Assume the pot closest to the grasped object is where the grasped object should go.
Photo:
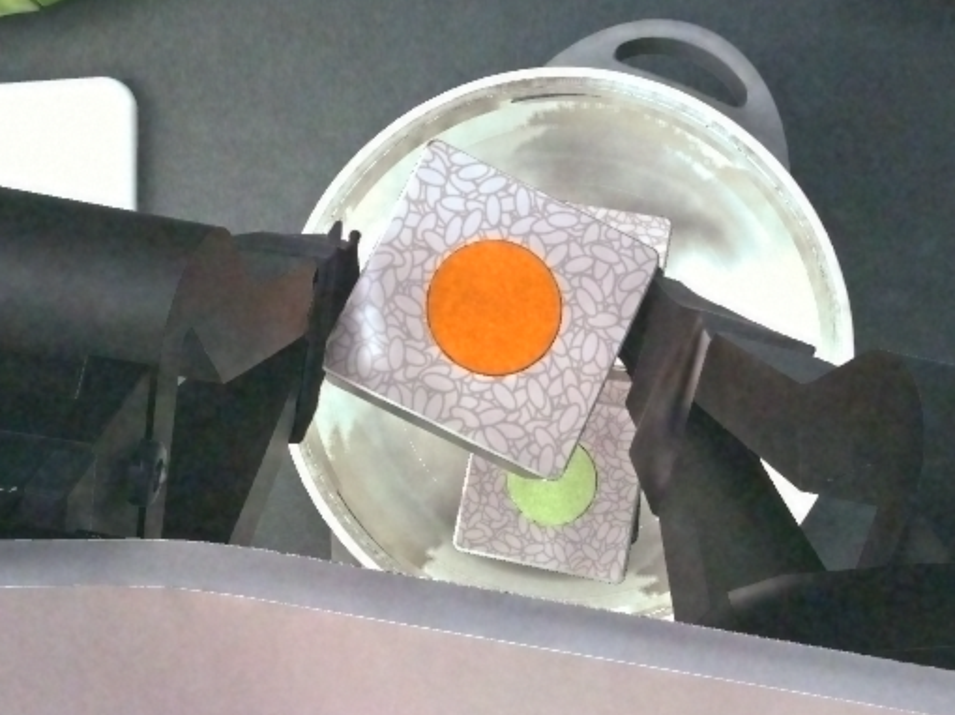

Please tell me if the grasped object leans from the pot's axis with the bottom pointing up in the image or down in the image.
down
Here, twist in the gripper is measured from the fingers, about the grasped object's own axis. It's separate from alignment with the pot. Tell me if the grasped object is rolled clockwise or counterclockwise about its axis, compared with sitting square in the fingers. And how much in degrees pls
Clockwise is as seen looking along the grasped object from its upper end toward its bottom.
15 deg clockwise
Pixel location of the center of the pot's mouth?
(556, 348)
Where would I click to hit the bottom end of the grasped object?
(476, 328)
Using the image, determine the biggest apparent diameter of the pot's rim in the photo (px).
561
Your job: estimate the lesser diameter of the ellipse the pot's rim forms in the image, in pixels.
555
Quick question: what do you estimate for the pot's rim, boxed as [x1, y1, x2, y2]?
[284, 76, 843, 633]
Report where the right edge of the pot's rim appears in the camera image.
(844, 346)
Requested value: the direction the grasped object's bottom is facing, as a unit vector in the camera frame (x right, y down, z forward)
[-0.14, 0.13, 0.98]
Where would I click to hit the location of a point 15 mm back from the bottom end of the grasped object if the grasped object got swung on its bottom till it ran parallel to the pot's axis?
(464, 319)
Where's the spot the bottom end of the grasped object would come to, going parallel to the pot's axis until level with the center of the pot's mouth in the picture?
(502, 346)
